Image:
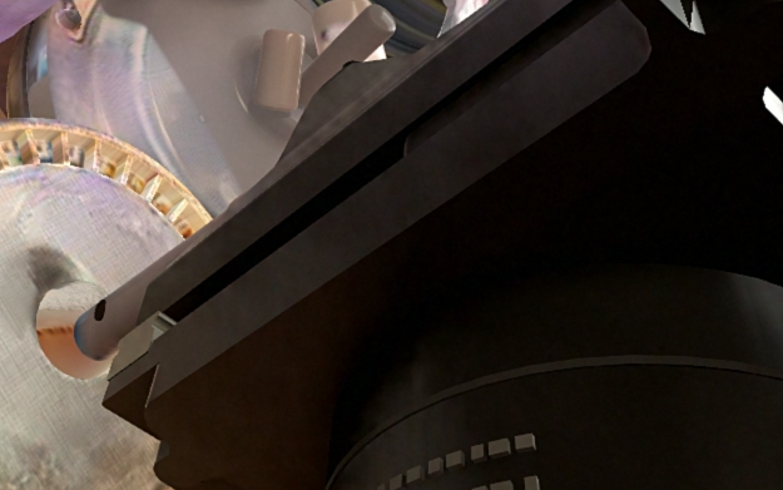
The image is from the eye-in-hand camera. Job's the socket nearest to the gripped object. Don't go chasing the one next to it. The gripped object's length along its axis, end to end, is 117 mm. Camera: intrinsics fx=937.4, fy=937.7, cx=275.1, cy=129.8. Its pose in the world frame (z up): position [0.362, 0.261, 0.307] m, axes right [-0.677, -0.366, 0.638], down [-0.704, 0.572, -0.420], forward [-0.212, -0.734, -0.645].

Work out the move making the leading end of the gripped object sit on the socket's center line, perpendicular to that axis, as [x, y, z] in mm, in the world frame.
[3.5, -0.8, 0.0]

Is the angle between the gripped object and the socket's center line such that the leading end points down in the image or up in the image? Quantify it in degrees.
Down, 4°

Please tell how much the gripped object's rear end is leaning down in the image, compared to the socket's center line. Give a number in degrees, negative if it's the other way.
-4

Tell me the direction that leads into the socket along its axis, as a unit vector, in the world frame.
[0.00, 0.00, -1.00]

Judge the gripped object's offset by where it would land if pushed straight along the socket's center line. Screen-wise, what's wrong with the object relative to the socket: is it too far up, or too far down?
It's too far down on the screen.

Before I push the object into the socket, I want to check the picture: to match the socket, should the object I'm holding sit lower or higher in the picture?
higher

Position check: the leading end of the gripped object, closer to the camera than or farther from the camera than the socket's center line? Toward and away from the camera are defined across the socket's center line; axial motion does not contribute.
Farther

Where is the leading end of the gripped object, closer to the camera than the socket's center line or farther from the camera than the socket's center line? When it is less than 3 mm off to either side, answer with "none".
none

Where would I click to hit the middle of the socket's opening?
[82, 328]

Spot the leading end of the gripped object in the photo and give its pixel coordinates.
[96, 336]

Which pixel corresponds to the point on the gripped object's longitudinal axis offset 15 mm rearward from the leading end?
[125, 316]

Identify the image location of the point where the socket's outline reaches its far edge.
[119, 308]

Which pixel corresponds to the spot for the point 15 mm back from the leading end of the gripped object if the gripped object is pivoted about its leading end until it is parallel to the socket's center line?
[126, 320]

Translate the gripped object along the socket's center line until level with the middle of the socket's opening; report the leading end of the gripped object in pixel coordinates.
[90, 339]

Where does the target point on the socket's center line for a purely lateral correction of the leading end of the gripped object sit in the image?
[88, 325]
